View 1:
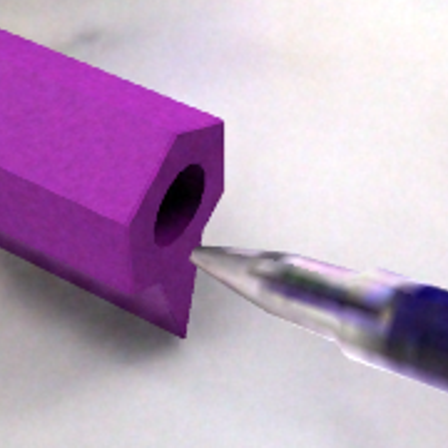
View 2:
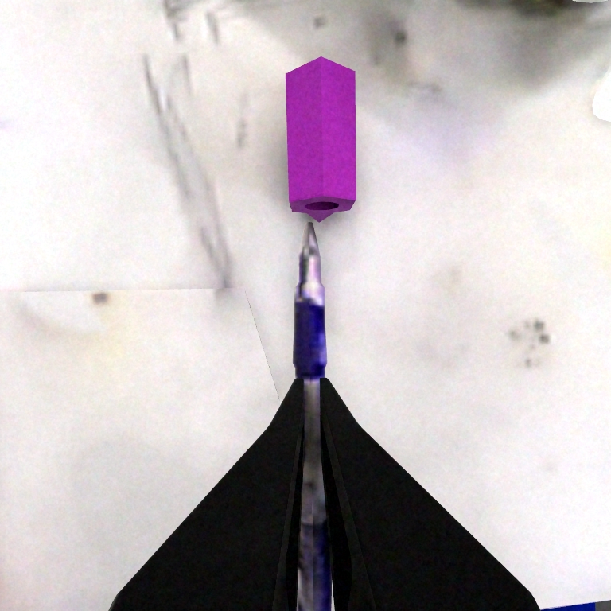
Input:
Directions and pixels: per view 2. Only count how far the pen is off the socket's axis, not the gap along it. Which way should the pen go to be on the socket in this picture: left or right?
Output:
right
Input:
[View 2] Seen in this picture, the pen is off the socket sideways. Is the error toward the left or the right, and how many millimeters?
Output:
Toward the left, 5.1 mm
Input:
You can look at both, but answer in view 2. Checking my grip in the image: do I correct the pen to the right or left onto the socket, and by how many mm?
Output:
Right, 5.1 mm
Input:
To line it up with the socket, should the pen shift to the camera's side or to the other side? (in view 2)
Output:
the camera's side
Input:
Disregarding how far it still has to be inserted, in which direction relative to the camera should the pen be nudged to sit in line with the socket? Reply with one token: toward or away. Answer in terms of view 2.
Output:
toward
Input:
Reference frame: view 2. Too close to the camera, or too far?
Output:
Too far.
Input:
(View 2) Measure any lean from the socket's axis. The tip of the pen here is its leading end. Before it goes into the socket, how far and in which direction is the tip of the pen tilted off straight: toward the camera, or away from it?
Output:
10° away from the camera
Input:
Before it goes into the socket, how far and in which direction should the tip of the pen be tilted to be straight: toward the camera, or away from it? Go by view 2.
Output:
10° toward the camera
